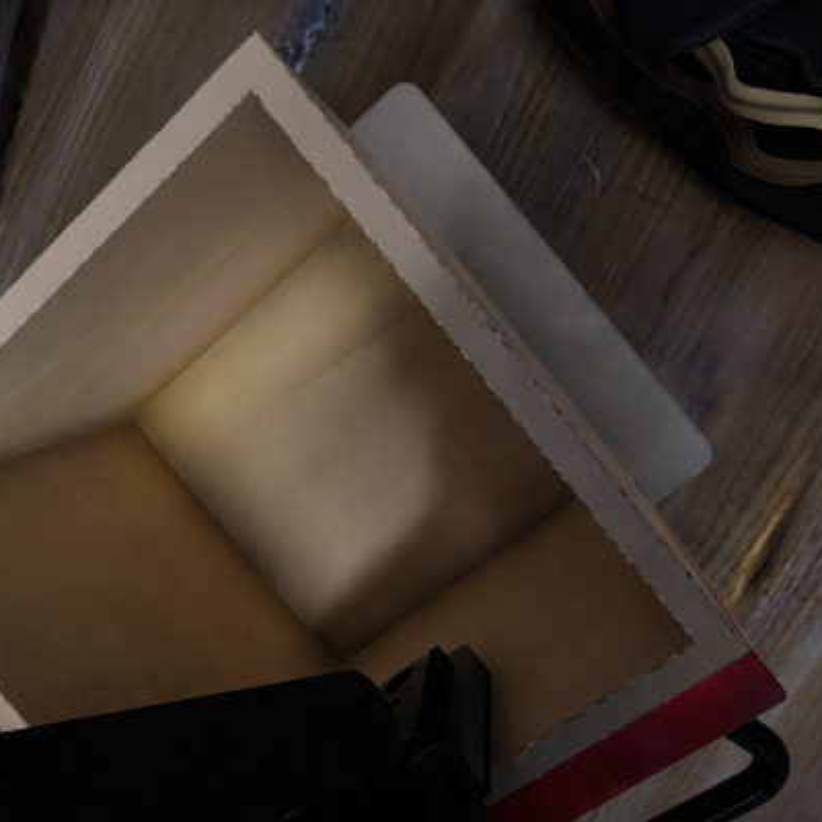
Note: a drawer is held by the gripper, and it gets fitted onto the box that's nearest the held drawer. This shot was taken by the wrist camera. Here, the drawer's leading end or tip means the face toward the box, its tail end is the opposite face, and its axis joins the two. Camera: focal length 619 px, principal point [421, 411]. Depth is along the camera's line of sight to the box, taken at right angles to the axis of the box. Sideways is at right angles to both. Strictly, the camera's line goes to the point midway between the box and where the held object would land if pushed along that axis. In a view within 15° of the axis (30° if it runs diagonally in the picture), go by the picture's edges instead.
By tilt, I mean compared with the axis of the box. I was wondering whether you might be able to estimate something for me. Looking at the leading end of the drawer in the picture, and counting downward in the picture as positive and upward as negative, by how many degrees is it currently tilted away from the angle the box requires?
-6.1°

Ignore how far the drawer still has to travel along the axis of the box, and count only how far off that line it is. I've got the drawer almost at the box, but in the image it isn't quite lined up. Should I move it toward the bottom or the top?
top

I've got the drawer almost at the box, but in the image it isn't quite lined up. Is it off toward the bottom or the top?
bottom
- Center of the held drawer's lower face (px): [370, 456]
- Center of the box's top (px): [374, 414]
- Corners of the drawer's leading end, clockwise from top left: [113, 415], [384, 165], [653, 503], [357, 703]
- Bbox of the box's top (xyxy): [79, 70, 724, 727]
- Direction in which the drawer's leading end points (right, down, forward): [0.14, -0.18, 0.97]
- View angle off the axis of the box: 14.7°

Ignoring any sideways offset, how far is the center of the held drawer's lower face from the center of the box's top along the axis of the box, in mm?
Unclear when looking along the axis: roughly 0 to 19 mm. A look from the side would help.
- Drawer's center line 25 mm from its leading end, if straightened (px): [346, 470]
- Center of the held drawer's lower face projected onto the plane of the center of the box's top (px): [380, 451]
